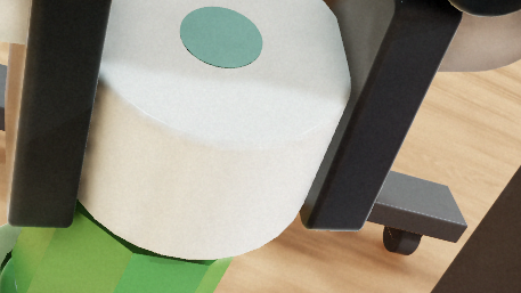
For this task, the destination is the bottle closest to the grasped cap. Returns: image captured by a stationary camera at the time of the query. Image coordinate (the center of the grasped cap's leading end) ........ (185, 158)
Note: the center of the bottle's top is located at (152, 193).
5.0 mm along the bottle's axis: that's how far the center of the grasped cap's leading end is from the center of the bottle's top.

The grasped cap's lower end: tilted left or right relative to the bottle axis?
Right

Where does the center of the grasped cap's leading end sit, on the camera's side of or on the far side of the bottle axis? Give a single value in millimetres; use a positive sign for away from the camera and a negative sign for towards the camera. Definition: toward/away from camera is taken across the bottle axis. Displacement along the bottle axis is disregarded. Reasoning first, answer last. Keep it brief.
Lower end at (185, 158), bottle at (152, 193)
Gap along the axis ≈ 5.0 mm
Pushed straight on, it lands at (169, 190)
Its miss has a component of 10.6 px away from the camera
Scale that way ≈ 4.55 px/mm
Offset = 10.6 / 4.55 = 2.3 mm
Answer: 2.3

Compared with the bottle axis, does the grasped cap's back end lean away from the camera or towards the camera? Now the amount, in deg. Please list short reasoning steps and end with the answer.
If it were straight, the grasped cap would be seen about 59° from end-on
It's seen about 41° from end-on
Its back end leans 59 - 41 = 18° towards the camera, so its lower end points away from the camera
Answer: 18° towards
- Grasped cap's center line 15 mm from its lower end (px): (210, 73)
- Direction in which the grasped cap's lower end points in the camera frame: [-0.24, 0.61, 0.76]
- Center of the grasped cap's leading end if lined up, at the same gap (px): (168, 161)
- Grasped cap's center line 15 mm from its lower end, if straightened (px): (237, 57)
